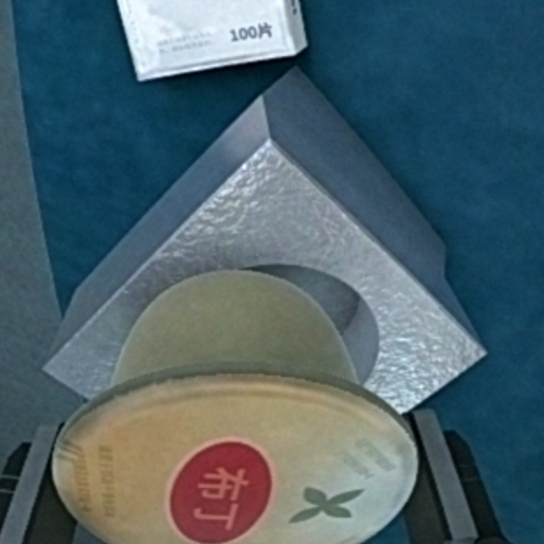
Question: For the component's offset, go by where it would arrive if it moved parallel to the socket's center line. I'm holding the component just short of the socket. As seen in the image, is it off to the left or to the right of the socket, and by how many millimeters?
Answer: To the left, 11.2 mm
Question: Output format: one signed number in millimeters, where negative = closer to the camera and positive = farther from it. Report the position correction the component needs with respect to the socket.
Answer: 7.9
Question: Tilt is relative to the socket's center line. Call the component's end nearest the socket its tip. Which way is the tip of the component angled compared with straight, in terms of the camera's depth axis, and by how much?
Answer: Toward the camera, 2°
